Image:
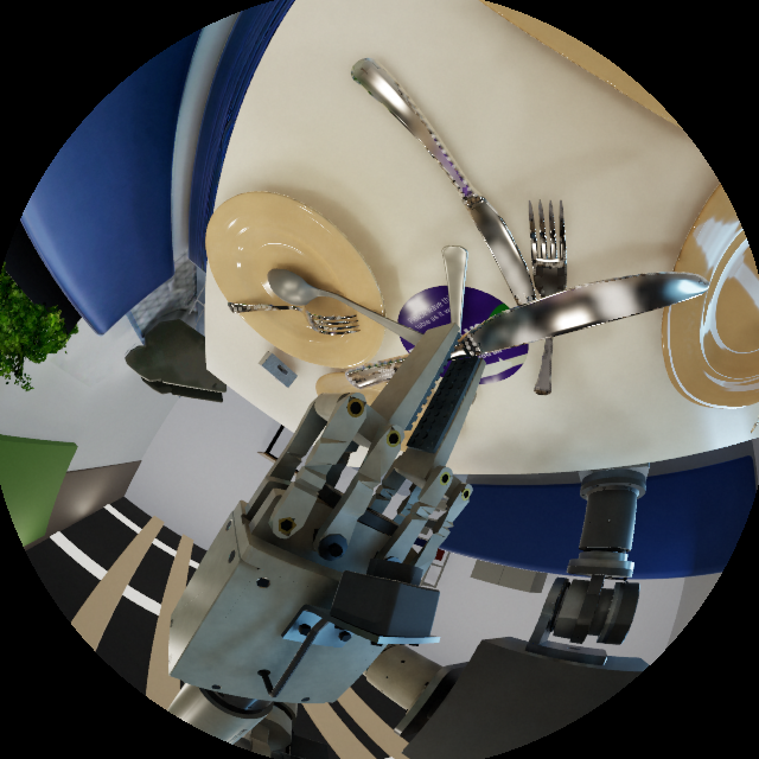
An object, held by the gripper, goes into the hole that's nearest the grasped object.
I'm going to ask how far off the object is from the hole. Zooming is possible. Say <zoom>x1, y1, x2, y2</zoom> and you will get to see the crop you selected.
<zoom>240, 290, 420, 470</zoom>
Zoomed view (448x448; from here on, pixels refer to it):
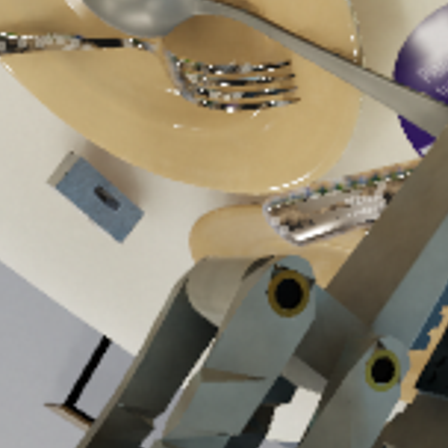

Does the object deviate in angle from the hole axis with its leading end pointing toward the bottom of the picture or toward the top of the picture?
Down

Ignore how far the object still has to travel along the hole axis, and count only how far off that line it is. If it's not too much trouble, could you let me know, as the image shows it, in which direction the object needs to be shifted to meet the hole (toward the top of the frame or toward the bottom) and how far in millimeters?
Toward the bottom of the frame, 11.6 mm

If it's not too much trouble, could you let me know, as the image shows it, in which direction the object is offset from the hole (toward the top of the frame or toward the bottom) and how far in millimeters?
Toward the top of the frame, 11.6 mm

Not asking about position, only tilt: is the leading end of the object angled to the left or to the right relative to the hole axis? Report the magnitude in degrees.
6° left

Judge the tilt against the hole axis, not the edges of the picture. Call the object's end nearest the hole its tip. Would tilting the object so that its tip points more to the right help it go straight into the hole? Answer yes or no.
yes
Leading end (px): (274, 225)
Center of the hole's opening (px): (106, 198)
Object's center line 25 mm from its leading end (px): (320, 211)
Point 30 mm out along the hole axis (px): (118, 202)
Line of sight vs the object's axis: 33°
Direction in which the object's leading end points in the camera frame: [-0.61, 0.16, 0.77]
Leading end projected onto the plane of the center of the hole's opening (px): (105, 179)
